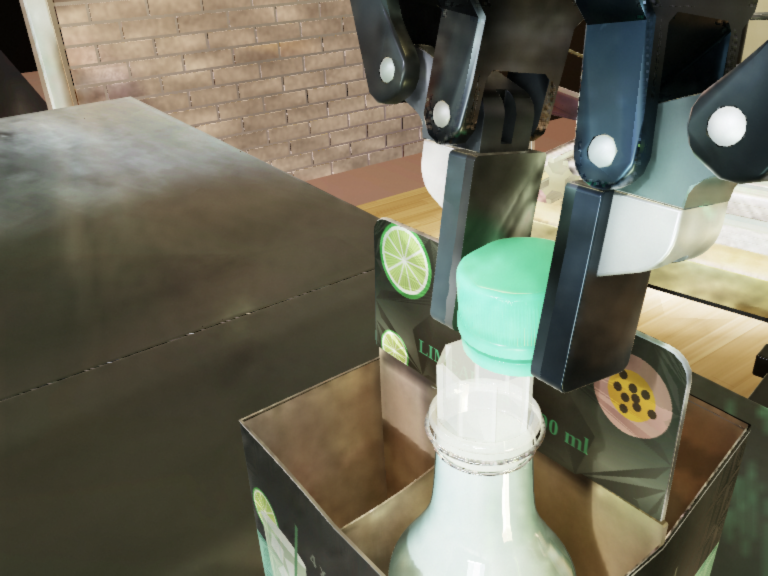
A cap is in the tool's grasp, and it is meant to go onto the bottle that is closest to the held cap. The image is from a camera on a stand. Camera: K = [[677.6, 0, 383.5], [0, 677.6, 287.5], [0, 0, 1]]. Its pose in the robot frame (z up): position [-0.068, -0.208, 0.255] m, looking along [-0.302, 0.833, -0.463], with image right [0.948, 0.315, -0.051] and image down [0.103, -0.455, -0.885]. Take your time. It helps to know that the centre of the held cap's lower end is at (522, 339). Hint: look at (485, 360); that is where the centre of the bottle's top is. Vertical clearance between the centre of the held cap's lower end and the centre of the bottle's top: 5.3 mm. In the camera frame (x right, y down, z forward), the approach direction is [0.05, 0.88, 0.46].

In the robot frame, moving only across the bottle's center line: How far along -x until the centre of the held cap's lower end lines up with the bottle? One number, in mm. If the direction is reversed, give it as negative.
+7.3

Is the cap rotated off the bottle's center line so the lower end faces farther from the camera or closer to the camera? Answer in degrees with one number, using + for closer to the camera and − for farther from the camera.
-3

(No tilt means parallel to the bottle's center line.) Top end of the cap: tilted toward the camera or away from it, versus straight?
Toward

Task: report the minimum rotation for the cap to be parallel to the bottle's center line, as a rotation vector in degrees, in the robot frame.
[-4, 3, 0]

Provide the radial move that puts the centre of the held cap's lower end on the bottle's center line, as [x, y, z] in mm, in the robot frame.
[-7.3, -1.8, 0.0]

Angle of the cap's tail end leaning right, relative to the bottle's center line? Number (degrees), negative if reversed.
-4

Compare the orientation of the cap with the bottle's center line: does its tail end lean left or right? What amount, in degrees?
Left, 4°

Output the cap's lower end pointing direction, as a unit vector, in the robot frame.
[0.05, 0.07, -1.00]
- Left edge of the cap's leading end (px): (462, 339)
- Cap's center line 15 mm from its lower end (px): (520, 277)
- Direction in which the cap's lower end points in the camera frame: [0.12, 0.86, 0.50]
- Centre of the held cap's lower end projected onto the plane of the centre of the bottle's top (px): (521, 360)
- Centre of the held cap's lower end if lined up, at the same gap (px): (485, 339)
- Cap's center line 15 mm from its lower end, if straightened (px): (525, 275)
